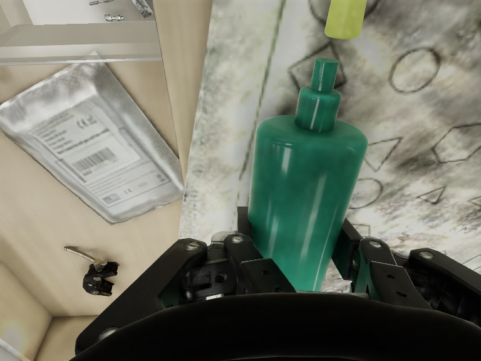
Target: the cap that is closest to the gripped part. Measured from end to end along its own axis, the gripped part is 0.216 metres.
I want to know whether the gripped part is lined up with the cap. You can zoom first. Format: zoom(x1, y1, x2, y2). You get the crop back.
zoom(250, 20, 390, 160)
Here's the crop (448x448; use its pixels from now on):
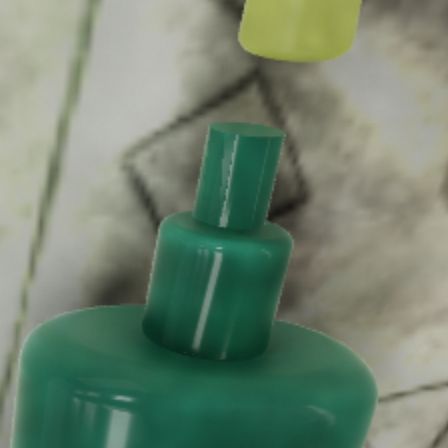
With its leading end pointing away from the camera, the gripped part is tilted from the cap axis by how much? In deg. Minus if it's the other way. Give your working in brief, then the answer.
Leading end at [246, 129]
30 mm back along its center line: [197, 372]
If it were straight, that would be at [204, 357]
The difference has a component of 17.9 px nearer to the camera
At about 3.92 px/mm, that's 17.9 / 3.92 = 4.6 mm
Its tail end leans asin(4.6 / 30) = 9° that way, so its leading end points further from the camera
Answer: 9
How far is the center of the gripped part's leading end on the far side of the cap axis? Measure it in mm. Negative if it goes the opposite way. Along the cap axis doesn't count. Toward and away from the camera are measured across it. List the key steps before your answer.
Leading end at [246, 129], cap at [293, 48]
Gap along the axis ≈ 8.8 mm
Pushed straight in, it lands at [262, 45]
Its miss has a component of 0.2 px further from the camera
Scale that way ≈ 2.5 px/mm
Offset = 0.2 / 2.5 = 0.1 mm
Answer: 0.1
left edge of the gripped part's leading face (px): [208, 125]
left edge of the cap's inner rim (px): [246, 44]
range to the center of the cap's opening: 11.6 cm
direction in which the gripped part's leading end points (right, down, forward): [0.06, -0.84, -0.54]
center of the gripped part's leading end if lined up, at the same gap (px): [275, 132]
